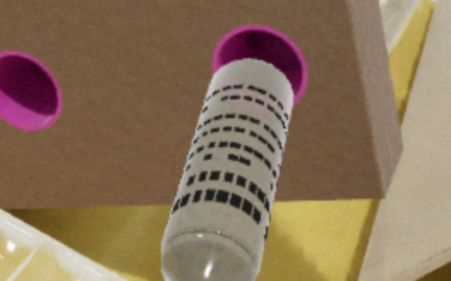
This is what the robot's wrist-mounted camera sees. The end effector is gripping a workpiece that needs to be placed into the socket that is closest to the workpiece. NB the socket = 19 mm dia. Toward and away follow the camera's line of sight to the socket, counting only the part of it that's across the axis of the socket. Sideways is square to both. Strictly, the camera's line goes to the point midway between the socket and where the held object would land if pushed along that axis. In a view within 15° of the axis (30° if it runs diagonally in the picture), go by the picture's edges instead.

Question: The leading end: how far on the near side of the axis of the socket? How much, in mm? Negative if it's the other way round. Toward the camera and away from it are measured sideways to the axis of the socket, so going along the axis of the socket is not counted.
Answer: -2.1
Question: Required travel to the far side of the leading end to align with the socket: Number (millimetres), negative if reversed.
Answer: -2.1
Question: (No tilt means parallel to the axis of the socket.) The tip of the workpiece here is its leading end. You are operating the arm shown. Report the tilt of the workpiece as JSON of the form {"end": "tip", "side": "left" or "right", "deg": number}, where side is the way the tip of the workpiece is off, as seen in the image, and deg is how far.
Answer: {"end": "tip", "side": "left", "deg": 12}
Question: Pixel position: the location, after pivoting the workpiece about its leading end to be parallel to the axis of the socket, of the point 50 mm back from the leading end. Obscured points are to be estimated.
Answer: (166, 219)
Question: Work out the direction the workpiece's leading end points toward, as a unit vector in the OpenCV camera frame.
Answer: [0.21, -0.66, 0.72]
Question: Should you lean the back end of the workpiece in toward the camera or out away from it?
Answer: toward
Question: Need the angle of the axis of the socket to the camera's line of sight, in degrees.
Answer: 31 deg
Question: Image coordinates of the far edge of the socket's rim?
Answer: (238, 102)
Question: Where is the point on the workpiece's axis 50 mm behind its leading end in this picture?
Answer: (210, 257)
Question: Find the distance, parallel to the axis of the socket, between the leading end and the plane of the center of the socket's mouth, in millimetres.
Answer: 4.7 mm
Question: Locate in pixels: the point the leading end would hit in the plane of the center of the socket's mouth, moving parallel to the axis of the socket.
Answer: (258, 80)
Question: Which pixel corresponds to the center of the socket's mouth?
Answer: (259, 71)
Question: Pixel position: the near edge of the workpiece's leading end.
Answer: (272, 60)
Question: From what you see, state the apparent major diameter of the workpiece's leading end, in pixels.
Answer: 85 px
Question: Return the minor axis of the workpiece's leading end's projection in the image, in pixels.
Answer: 68 px
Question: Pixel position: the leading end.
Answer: (252, 90)
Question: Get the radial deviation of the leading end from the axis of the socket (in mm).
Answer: 2.3 mm
